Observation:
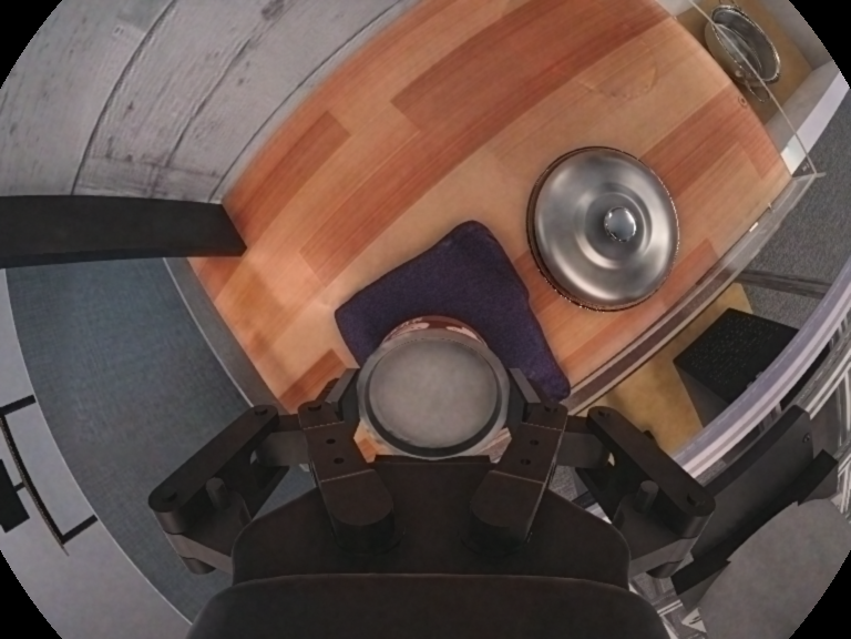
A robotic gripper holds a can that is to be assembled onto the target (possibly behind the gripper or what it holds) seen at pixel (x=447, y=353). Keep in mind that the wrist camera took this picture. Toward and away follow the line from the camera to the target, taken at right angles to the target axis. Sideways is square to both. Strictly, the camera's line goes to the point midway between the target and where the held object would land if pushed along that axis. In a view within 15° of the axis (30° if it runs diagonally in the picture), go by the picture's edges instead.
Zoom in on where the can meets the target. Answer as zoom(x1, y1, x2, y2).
zoom(270, 170, 660, 560)
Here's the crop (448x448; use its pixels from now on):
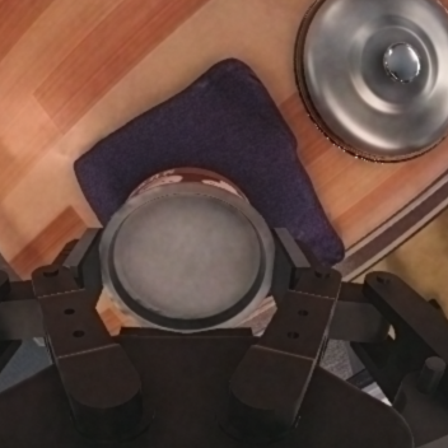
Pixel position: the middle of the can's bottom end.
(187, 233)
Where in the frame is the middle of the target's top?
(203, 210)
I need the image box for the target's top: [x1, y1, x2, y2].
[62, 49, 349, 336]
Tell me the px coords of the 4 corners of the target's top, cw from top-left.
(62, 155), (246, 49), (349, 265), (166, 336)
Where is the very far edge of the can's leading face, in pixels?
(157, 285)
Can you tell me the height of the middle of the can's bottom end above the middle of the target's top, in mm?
9.9 mm
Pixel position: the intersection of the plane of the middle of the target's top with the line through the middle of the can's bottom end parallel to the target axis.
(191, 226)
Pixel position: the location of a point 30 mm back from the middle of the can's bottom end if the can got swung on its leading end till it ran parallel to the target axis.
(171, 261)
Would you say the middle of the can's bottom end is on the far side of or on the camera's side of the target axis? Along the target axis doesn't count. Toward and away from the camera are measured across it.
Far side
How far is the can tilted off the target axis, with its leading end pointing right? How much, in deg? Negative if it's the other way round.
-12
